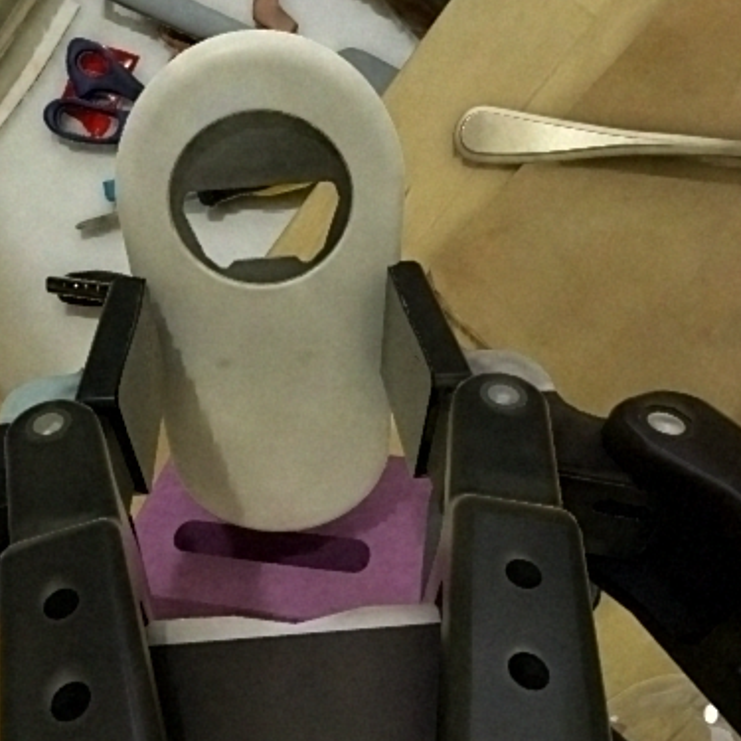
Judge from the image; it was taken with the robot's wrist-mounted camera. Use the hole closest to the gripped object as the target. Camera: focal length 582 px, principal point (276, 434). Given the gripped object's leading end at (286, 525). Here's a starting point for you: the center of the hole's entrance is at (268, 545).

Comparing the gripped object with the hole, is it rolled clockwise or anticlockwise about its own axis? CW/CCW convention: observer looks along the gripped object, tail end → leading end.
Anticlockwise
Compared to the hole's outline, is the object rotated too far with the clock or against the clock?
against
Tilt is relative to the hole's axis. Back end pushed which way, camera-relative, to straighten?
Toward the camera.
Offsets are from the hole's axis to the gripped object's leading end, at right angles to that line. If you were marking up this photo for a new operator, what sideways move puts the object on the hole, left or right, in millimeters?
Left, 5.0 mm
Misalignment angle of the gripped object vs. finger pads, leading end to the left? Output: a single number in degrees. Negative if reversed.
-1.2
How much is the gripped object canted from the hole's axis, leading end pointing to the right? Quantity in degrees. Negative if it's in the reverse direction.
-0.7
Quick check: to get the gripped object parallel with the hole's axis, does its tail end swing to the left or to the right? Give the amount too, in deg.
0.7° left
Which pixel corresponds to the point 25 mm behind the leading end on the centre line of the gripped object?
(280, 448)
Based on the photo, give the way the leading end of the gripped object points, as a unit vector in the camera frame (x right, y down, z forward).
[0.07, 0.80, 0.59]
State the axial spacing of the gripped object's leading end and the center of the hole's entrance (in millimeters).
6.7
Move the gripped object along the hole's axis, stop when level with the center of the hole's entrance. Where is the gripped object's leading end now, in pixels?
(287, 543)
